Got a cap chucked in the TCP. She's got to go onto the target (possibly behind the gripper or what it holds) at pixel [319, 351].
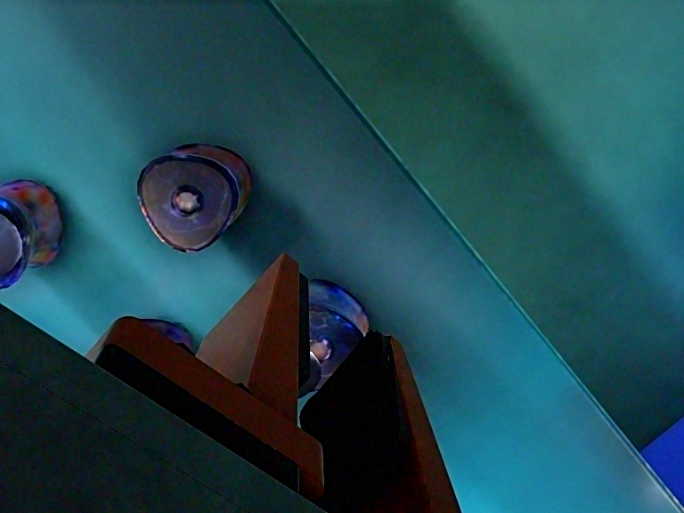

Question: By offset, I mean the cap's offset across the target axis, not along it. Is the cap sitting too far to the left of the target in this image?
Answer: Yes

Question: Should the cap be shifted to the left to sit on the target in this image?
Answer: No

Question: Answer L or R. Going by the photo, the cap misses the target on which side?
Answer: L

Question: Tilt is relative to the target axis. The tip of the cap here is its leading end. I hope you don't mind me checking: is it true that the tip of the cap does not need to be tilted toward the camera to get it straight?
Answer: Yes

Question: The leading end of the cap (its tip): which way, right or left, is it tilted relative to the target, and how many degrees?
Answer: Right, 3°

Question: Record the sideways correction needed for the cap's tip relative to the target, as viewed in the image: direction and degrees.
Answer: Left, 3°
